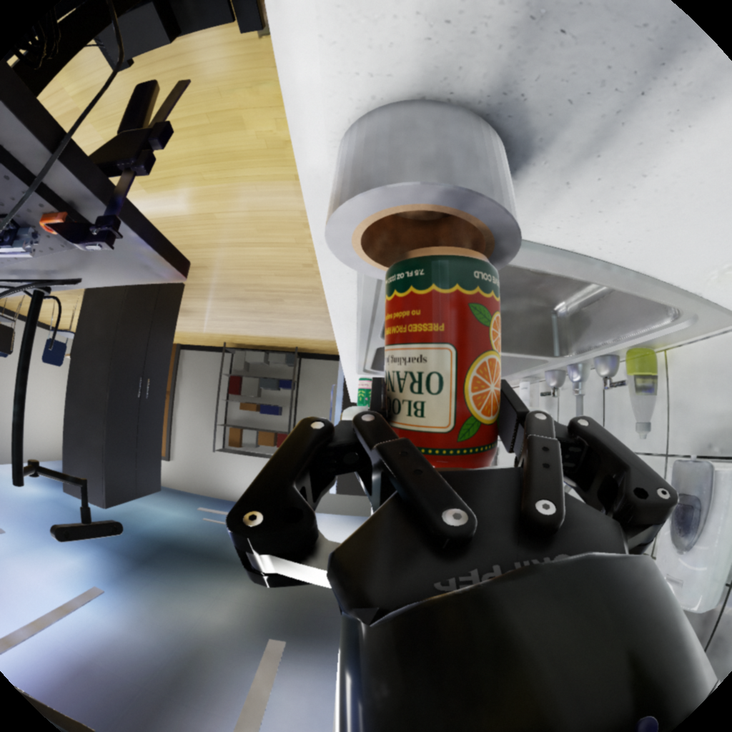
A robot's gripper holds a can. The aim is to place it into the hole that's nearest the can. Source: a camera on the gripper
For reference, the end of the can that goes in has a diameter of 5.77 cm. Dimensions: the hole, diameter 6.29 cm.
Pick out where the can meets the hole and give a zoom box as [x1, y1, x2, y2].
[230, 110, 630, 510]
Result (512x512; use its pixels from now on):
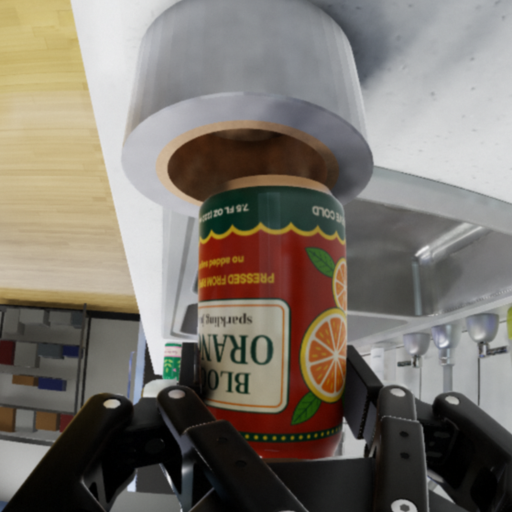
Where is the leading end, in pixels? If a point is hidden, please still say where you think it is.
[270, 194]
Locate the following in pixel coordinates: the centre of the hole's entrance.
[247, 175]
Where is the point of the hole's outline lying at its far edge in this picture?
[249, 209]
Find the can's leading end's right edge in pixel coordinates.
[331, 195]
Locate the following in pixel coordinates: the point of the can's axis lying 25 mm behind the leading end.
[272, 255]
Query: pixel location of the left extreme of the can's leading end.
[210, 195]
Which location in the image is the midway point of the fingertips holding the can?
[266, 361]
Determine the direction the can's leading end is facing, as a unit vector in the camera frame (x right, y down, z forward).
[0.02, -1.00, 0.00]
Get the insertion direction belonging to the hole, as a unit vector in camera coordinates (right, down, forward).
[0.07, -0.98, 0.16]
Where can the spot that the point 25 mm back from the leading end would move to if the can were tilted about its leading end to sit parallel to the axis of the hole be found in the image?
[271, 253]
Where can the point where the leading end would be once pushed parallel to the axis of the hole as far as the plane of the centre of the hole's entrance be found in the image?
[270, 182]
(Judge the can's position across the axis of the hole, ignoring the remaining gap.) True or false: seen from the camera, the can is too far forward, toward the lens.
False
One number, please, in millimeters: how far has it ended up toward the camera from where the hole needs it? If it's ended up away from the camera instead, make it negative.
-5.7 mm
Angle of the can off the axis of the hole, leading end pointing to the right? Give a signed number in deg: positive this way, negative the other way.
-1
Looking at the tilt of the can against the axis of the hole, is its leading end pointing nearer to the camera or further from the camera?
nearer
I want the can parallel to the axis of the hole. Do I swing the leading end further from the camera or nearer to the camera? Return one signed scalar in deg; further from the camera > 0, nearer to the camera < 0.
10
